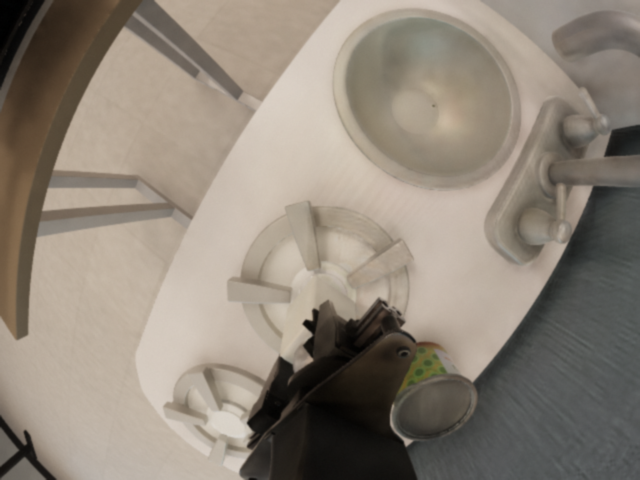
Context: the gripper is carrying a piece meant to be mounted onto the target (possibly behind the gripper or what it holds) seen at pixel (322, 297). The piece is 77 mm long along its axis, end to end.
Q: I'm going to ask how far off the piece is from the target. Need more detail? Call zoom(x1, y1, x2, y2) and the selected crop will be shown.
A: zoom(270, 250, 390, 370)
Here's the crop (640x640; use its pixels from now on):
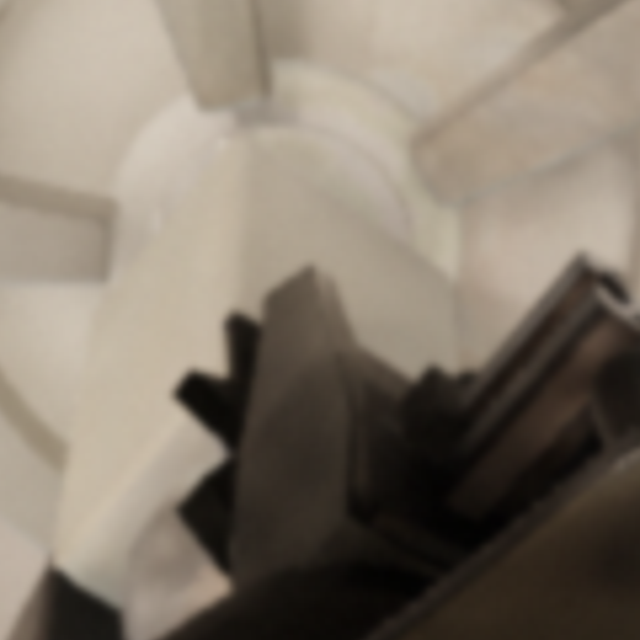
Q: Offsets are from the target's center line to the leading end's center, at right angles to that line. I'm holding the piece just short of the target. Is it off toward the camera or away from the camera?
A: It's off away from the camera.
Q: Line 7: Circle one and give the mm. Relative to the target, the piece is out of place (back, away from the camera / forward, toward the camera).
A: Back, away from the camera, 2.4 mm
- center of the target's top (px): (280, 251)
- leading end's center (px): (268, 305)
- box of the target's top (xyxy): [149, 124, 411, 371]
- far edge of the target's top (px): (257, 369)
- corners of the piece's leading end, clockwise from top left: (237, 127), (459, 279), (296, 466), (81, 328)
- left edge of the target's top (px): (150, 225)
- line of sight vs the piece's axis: 25°
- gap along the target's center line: 14.8 mm
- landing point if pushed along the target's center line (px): (276, 266)
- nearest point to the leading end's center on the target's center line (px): (273, 289)
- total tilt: 5°
